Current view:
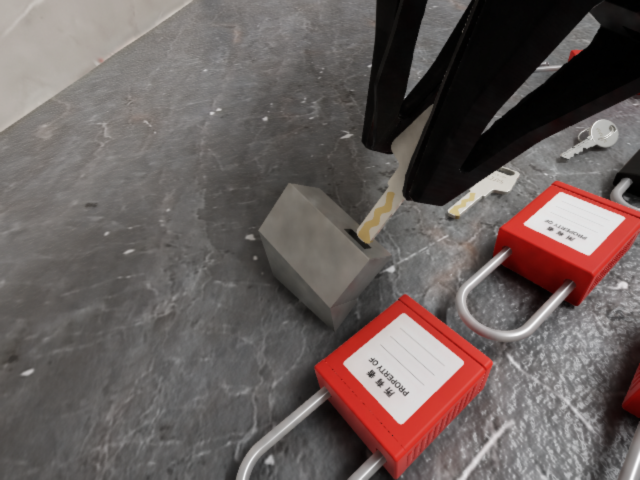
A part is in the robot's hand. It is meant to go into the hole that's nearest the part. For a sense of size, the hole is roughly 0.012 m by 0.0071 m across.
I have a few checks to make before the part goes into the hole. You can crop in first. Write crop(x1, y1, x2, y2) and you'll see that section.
crop(300, 180, 420, 300)
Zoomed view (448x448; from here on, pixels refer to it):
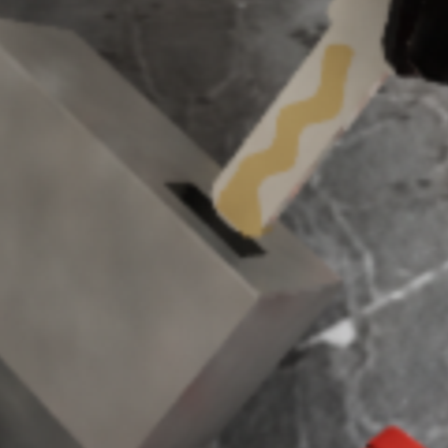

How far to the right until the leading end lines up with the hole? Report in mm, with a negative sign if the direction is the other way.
-1.6

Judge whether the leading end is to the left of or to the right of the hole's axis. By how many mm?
1.6 mm right

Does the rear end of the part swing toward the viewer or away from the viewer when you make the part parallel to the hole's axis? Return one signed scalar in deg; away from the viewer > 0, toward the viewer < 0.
8

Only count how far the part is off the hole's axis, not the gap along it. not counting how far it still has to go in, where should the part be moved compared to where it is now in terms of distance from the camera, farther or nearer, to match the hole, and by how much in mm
farther, 6.4 mm

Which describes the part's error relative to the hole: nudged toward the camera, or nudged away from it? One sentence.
It's nudged toward the camera.

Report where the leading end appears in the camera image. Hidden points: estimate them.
(232, 222)

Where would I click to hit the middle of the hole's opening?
(215, 218)

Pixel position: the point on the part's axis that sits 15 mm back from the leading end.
(318, 108)

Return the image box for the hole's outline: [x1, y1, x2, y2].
[161, 181, 269, 257]

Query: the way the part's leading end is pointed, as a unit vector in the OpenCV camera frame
[-0.50, 0.72, 0.48]

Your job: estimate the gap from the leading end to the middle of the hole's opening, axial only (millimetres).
2.8

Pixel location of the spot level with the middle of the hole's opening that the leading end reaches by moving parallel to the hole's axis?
(216, 243)

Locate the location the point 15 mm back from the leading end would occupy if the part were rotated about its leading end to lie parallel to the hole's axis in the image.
(323, 104)
